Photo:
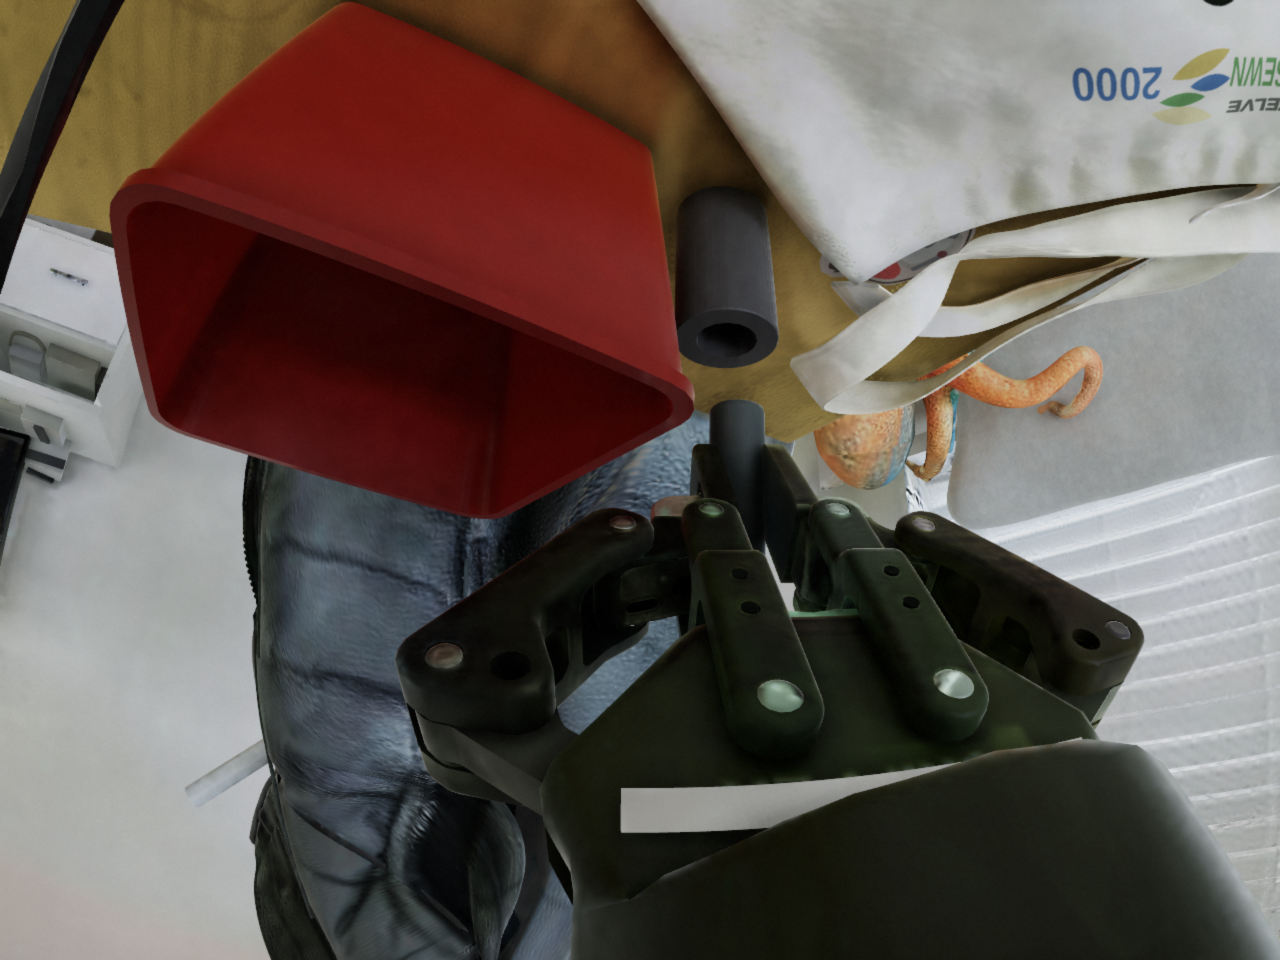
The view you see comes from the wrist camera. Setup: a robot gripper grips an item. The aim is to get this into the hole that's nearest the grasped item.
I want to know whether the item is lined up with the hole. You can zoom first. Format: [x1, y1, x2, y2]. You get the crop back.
[630, 270, 870, 510]
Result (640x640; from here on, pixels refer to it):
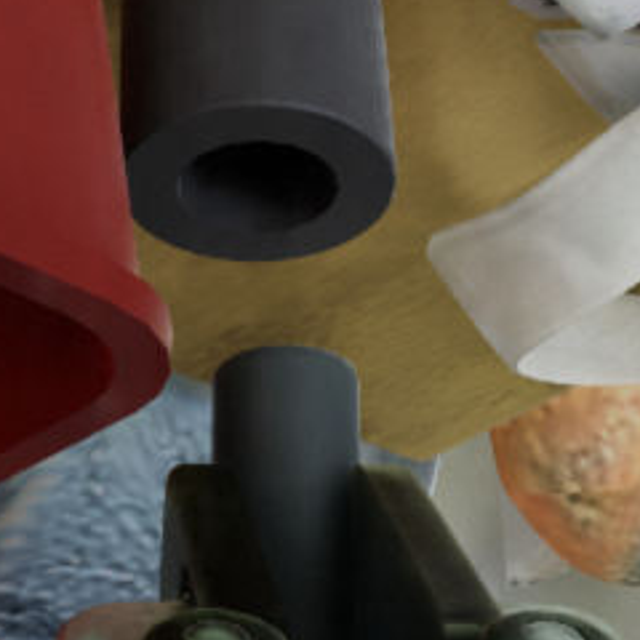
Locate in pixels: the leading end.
(285,366)
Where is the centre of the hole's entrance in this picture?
(257,188)
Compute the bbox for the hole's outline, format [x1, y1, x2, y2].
[175, 140, 338, 233]
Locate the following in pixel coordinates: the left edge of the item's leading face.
(212,366)
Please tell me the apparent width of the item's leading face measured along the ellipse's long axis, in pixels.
145 px
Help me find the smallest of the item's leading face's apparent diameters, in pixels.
52 px
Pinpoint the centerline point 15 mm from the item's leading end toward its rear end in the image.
(286,498)
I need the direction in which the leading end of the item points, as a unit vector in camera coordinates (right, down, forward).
[0.04, -0.97, 0.24]
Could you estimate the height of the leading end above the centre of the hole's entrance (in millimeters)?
23.5 mm
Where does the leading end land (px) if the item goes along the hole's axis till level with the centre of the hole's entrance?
(279,188)
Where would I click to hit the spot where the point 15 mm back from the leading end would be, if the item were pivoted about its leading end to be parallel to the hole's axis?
(288,492)
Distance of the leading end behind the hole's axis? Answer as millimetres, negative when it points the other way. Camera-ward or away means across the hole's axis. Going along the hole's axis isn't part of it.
0.0
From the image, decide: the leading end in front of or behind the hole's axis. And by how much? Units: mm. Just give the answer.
0.0 mm
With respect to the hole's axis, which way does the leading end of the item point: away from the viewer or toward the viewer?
toward
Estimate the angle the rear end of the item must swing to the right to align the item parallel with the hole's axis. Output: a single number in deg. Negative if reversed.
1
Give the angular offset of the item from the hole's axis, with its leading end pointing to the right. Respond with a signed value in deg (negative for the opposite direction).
1
